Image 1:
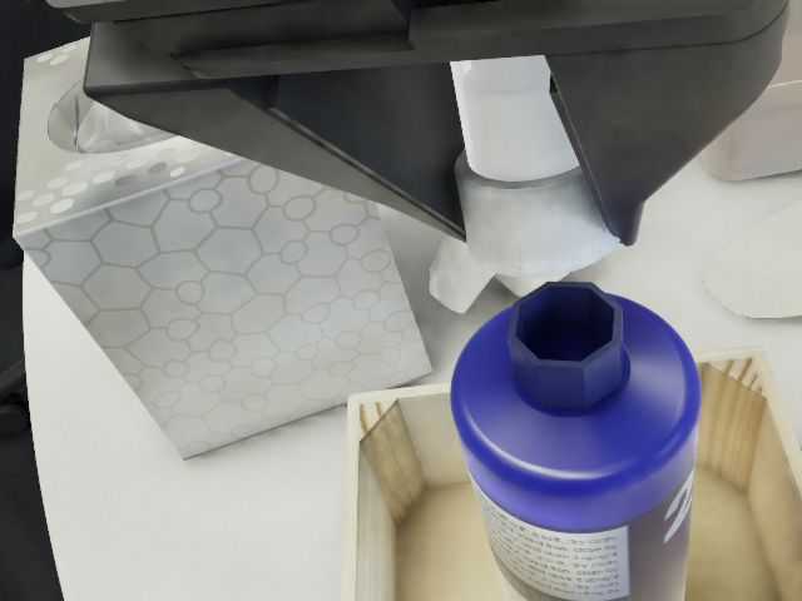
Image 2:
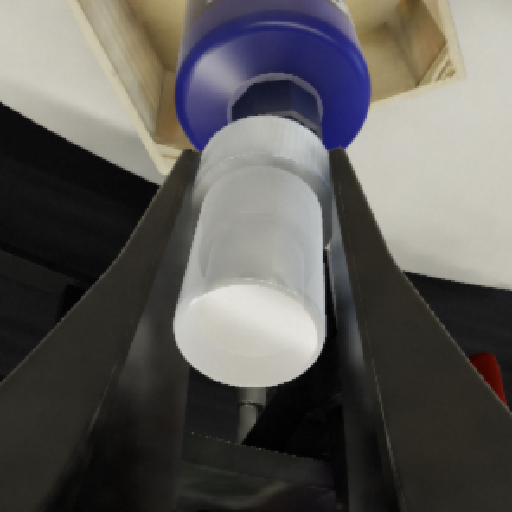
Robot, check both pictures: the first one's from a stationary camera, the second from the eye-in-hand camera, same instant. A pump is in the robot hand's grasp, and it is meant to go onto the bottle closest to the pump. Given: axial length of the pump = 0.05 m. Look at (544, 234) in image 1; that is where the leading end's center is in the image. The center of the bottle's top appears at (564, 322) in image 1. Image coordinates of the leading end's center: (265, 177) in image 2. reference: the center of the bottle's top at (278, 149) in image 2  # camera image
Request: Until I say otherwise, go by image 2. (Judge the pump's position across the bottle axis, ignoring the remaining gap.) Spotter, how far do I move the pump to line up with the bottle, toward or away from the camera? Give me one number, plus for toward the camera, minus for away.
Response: -6.1 mm

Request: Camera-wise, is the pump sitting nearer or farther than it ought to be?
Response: nearer

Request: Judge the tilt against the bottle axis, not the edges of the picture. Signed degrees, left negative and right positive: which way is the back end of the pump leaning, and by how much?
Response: -4°

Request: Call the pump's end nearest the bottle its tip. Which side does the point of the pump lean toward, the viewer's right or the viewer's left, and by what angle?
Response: The viewer's right, 4°

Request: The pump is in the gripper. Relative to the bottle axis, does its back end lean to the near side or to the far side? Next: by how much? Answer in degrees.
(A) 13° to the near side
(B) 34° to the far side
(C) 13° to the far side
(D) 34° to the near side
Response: A

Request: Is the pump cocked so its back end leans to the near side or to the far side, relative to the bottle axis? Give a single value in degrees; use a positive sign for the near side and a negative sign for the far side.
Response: 13
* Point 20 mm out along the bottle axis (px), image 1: (557, 248)
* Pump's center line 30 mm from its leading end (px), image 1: (522, 75)
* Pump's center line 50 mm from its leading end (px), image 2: (248, 336)
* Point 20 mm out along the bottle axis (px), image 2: (284, 207)
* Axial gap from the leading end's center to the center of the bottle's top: 17.1 mm
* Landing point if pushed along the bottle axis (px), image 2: (261, 129)
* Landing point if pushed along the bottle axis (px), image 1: (551, 297)

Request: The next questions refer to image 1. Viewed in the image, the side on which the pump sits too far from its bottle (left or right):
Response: Left

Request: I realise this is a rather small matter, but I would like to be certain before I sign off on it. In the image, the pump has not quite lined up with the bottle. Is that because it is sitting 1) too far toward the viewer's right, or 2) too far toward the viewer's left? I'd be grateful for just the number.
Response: 2
